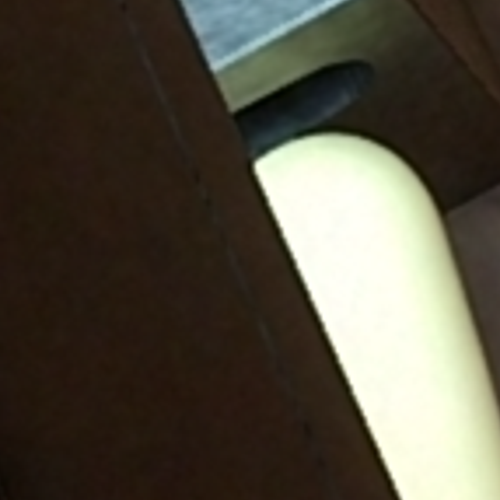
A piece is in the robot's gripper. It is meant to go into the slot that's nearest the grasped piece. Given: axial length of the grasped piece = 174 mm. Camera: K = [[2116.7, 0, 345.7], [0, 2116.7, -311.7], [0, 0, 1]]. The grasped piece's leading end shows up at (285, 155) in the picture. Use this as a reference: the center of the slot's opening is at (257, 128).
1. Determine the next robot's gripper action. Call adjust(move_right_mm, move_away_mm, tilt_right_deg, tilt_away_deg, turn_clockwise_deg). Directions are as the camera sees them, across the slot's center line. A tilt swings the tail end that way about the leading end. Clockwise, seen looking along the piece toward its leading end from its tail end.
adjust(-1.4, -6.4, 3, 9, 0)
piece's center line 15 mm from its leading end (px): (330, 291)
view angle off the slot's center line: 62 deg
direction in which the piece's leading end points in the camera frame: [-0.28, -0.62, 0.73]
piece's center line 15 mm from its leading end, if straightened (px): (343, 300)
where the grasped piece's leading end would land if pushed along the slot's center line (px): (285, 153)
